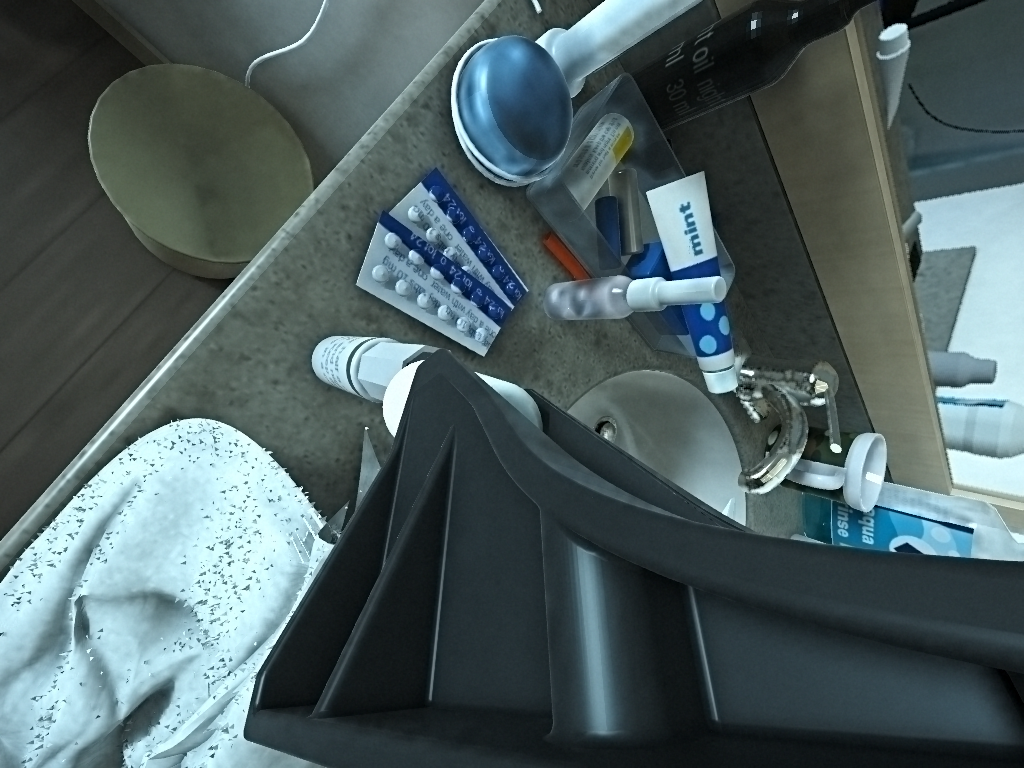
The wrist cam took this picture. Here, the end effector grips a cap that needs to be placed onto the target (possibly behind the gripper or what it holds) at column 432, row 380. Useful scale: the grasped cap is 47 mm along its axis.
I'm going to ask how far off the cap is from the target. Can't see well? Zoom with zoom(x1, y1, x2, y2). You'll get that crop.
zoom(310, 310, 510, 510)
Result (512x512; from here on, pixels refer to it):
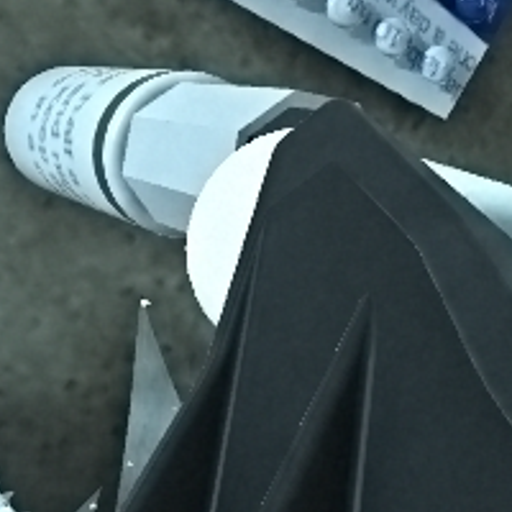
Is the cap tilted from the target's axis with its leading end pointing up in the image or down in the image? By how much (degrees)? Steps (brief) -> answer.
Leading end at (294,238)
10 mm back along its center line: (326,255)
If it were straight, that would be at (329,248)
The difference has a component of 6.7 px down in the image
At about 8.14 px/mm, that's 6.7 / 8.14 = 0.8 mm
Its rear end leans asin(0.8 / 10) = 5° that way, so its leading end points up in the image
Final answer: 5° up
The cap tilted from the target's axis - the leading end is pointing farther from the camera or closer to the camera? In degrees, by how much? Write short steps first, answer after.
If it were straight, the cap would be seen about 26° from end-on
It's seen about 26° from end-on
Its rear end leans 26 - 26 = 0°
Final answer: 0°
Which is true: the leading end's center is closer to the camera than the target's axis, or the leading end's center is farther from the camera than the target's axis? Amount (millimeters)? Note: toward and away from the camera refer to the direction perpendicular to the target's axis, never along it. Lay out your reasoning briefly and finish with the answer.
Leading end at (294,238), target at (312,180)
Gap along the axis ≈ 2.5 mm
Pushed straight on, it lands at (286,235)
Its miss has a component of 10.7 px closer to the camera
Scale that way ≈ 6.87 px/mm
Offset = 10.7 / 6.87 = 1.6 mm
Final answer: 1.6 mm closer
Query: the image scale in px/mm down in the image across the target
7.5
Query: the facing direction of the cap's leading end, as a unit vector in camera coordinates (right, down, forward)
[-0.56, -0.18, 0.81]
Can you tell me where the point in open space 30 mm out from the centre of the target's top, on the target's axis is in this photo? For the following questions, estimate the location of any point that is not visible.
(430,206)
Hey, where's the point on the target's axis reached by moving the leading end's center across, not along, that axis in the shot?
(320,182)
